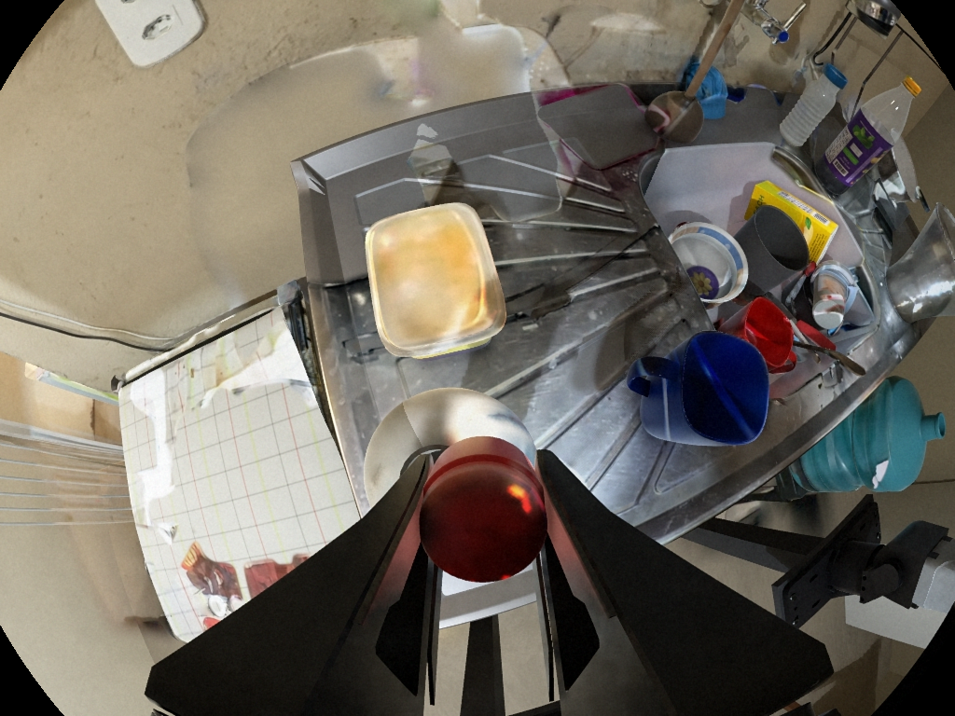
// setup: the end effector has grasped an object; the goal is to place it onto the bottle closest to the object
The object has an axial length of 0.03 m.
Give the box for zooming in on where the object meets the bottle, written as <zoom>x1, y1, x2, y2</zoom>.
<zoom>320, 260, 630, 570</zoom>
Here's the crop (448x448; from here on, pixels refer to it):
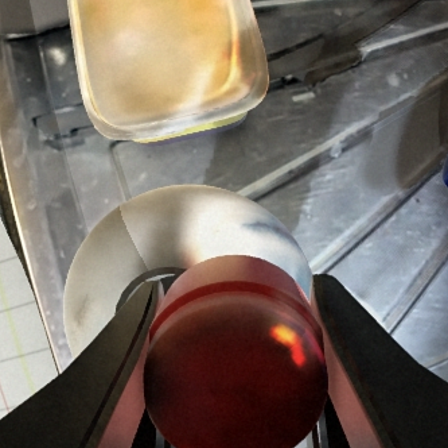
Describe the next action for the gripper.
Swing the object's tail end 14° up in the image, pivoting on its leading end. Shift the object 13 mm left. Then push it straight on.
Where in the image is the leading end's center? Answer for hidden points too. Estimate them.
(235, 326)
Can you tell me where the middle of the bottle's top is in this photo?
(169, 322)
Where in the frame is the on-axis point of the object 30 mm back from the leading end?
(235, 396)
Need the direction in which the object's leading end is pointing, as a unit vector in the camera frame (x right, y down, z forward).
[0.01, 0.02, 1.00]
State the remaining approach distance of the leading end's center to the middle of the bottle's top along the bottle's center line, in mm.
Can't tell exactly when looking along the axis: roughly 4 to 16 mm. A look from the side would help.
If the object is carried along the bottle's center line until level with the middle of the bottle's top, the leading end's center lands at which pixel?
(235, 324)
